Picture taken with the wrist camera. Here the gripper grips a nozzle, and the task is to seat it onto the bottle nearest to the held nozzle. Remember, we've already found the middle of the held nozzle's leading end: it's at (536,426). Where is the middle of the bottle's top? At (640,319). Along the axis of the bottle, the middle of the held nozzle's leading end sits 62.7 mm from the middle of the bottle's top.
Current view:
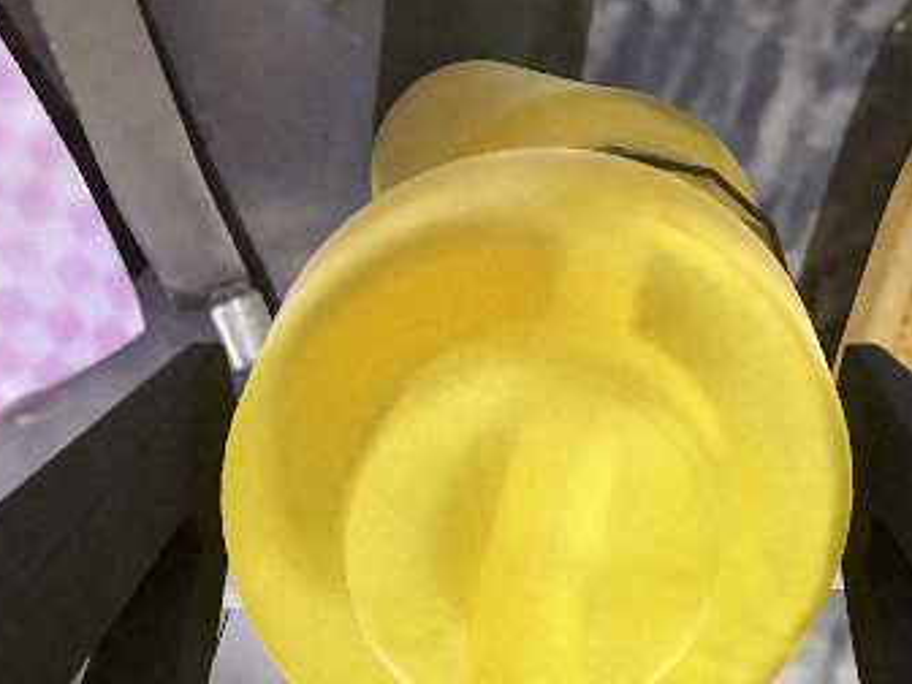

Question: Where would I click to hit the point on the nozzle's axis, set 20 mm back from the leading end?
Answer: (533,552)
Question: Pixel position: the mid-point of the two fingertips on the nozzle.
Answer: (533,393)
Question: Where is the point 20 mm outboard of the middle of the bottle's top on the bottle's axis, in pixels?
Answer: (680,356)
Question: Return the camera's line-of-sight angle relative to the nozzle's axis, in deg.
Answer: 29
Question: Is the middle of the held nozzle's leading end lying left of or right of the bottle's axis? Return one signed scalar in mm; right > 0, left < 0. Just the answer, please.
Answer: -27.4
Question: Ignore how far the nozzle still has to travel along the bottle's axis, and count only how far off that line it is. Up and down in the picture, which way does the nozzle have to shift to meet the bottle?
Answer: Down
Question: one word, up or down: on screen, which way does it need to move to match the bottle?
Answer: down
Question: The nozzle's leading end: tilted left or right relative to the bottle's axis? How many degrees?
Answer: 11 degrees right
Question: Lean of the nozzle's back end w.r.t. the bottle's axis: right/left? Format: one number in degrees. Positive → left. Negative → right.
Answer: 11
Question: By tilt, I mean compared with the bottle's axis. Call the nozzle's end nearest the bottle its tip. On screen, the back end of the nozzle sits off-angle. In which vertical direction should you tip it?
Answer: Up
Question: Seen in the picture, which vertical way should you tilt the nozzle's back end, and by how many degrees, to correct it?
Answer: Up, 10°
